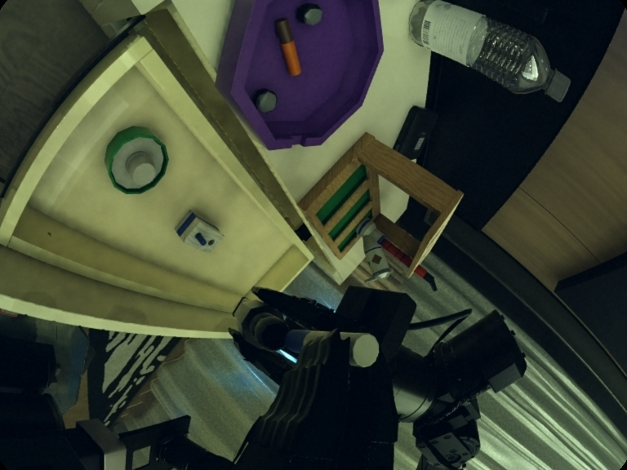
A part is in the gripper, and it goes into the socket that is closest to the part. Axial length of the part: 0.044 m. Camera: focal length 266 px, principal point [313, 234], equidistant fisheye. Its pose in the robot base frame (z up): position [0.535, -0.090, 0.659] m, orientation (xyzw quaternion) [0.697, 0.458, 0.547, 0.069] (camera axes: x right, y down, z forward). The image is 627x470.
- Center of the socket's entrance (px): [275, 336]
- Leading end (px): [294, 340]
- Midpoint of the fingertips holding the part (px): [354, 322]
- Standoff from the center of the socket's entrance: 2.4 mm
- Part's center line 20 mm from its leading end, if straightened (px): [313, 353]
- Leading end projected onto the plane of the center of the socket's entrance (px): [292, 339]

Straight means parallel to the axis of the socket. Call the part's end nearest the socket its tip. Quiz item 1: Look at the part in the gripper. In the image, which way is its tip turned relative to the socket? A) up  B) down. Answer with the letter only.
B

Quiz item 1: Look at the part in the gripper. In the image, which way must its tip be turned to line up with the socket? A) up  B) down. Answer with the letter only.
A

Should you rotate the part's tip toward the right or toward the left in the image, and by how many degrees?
Toward the right, 6°

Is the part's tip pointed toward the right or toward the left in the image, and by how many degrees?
Toward the left, 6°

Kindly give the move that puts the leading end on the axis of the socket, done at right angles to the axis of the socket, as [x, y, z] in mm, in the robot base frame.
[-3.1, -4.4, -4.8]

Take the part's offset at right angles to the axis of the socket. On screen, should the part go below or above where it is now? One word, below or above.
above

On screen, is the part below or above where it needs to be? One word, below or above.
below

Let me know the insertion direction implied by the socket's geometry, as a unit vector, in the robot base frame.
[0.84, 0.01, -0.54]
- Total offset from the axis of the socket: 7.2 mm
